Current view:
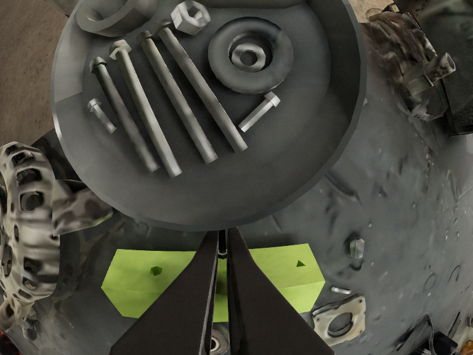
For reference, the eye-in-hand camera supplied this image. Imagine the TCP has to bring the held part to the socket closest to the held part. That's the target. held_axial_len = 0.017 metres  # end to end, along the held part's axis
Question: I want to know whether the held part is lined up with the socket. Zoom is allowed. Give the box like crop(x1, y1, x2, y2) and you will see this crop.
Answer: crop(190, 210, 290, 310)
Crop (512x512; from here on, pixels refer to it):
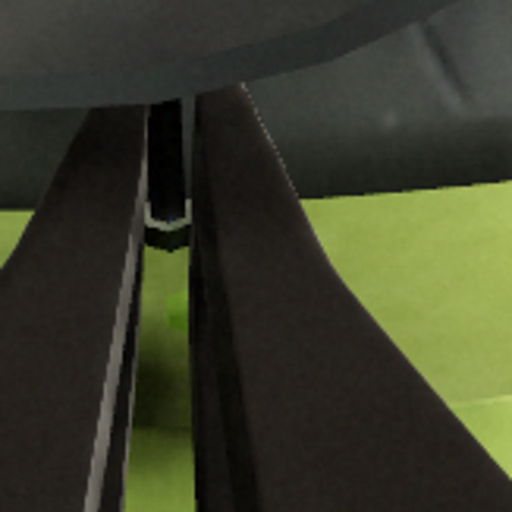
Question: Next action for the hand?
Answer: Swing the held part's tail end 13 degrees toward the viewer, pivoting on its leading end. Shift the held part 2.6 mm to the right and 2.3 mm toward the viewer. Then guide it straight in.
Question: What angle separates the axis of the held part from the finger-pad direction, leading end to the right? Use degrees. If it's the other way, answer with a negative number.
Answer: 5
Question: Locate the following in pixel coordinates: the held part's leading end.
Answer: [169, 236]
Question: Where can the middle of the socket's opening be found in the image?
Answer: [198, 311]
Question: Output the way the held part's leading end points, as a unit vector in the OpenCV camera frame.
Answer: [0.02, 0.97, 0.24]
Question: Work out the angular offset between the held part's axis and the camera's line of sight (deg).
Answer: 55 degrees
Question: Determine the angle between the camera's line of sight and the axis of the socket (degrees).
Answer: 38 degrees
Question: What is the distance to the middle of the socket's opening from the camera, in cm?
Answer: 11.8 cm
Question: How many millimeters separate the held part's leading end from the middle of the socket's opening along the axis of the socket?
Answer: 9.5 mm
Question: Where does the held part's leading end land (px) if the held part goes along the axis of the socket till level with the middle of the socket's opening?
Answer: [173, 296]
